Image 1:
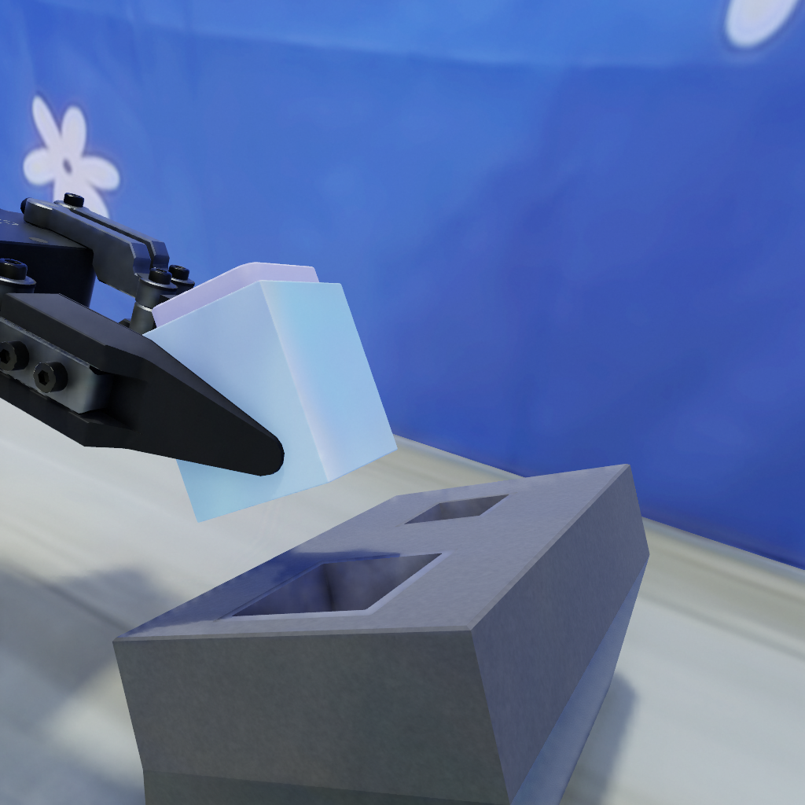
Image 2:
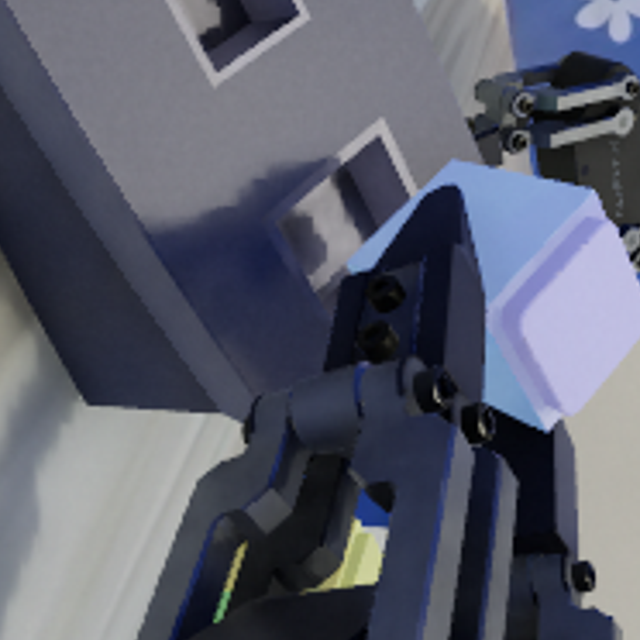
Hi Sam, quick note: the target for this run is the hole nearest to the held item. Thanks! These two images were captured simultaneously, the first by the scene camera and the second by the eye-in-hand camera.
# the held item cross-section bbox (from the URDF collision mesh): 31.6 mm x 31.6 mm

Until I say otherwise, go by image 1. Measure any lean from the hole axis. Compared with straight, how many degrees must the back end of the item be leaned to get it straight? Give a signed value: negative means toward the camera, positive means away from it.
-3°
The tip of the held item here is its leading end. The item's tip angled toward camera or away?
toward
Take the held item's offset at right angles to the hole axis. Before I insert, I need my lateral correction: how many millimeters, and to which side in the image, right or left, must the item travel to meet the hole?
3.1 mm, right
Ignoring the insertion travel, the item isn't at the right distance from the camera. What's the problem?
It's too close to the camera.
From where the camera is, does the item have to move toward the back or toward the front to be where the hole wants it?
back
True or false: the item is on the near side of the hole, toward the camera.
True
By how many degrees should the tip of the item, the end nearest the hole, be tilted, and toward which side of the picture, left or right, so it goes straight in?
6° to the left
